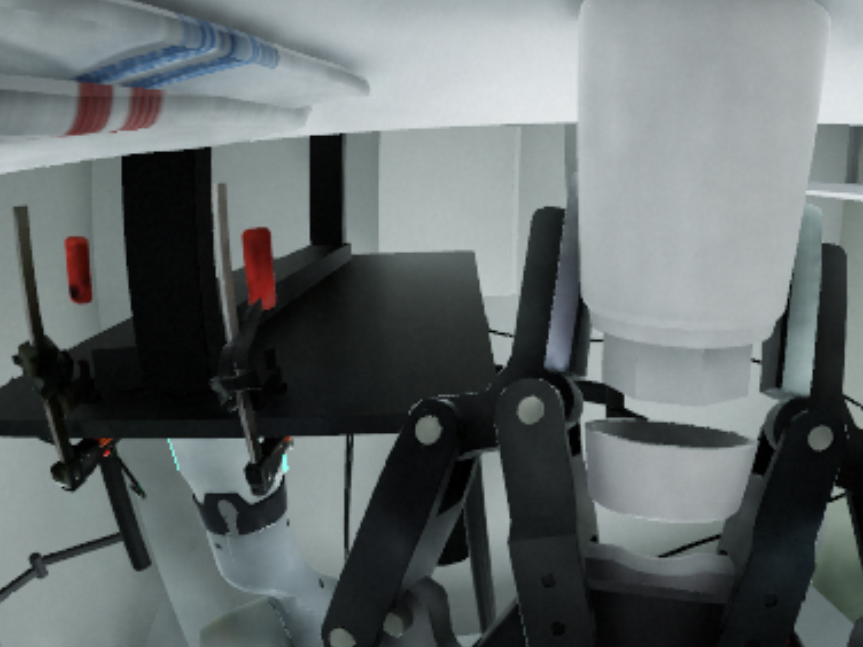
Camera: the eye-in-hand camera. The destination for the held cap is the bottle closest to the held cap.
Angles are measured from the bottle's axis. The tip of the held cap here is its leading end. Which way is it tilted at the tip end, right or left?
right
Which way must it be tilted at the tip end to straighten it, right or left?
left
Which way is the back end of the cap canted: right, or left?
It's canted left.
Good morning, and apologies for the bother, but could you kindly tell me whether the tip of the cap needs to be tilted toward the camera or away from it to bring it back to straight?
Toward
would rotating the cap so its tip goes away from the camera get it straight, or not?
no
